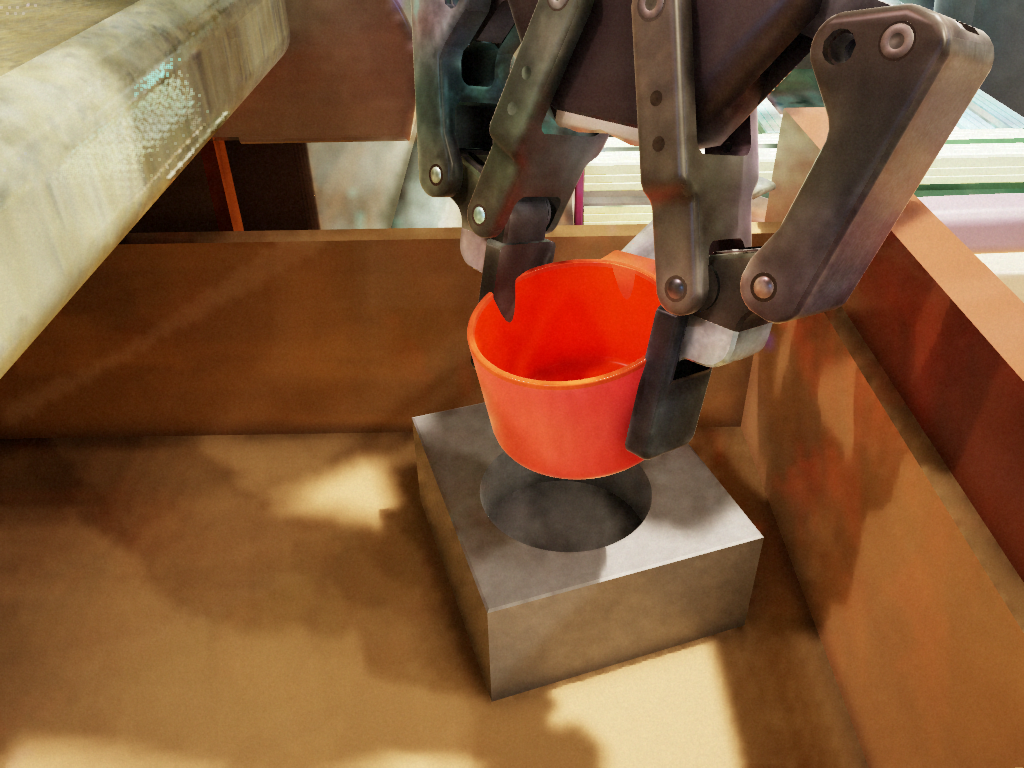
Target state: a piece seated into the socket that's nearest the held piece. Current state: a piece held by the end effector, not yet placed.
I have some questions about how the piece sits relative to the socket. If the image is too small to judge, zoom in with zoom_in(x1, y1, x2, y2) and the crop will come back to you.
zoom_in(270, 188, 850, 768)
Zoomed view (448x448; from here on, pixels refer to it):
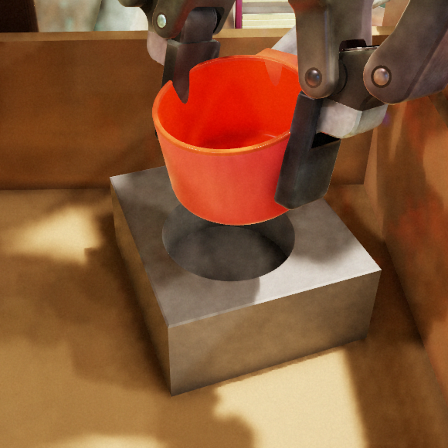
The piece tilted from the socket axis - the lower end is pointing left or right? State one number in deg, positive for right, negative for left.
7.7
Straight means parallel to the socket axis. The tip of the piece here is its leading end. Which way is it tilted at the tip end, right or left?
right
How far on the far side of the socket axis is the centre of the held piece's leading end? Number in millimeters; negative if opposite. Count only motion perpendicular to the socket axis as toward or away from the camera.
-16.2
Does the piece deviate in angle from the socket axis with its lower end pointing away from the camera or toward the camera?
away
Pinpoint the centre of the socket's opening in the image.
(228, 232)
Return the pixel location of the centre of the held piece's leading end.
(243, 178)
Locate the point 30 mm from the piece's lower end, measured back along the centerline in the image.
(234, 111)
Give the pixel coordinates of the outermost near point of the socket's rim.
(225, 281)
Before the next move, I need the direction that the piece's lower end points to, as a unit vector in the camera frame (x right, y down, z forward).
[0.16, 0.75, 0.64]
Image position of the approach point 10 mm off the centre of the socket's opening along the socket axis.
(228, 214)
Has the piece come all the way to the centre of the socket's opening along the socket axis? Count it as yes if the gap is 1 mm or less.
no
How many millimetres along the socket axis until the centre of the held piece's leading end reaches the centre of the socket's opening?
41.3 mm
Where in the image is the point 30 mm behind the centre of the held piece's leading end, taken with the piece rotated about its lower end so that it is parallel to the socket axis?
(246, 106)
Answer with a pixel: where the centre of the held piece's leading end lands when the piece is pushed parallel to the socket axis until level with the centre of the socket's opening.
(239, 260)
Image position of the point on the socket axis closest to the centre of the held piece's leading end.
(230, 151)
